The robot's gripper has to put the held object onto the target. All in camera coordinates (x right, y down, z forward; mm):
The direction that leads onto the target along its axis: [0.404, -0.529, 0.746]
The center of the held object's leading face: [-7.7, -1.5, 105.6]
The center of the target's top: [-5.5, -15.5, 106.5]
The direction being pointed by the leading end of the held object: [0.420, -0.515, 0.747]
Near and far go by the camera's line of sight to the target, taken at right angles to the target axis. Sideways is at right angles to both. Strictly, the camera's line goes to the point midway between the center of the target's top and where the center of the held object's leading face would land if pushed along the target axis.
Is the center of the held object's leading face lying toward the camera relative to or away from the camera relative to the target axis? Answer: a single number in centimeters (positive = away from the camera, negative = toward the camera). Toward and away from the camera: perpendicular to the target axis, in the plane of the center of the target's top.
0.76
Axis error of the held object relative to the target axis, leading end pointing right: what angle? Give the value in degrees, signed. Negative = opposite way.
1.2
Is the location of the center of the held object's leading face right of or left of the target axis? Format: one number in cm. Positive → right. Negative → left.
0.80
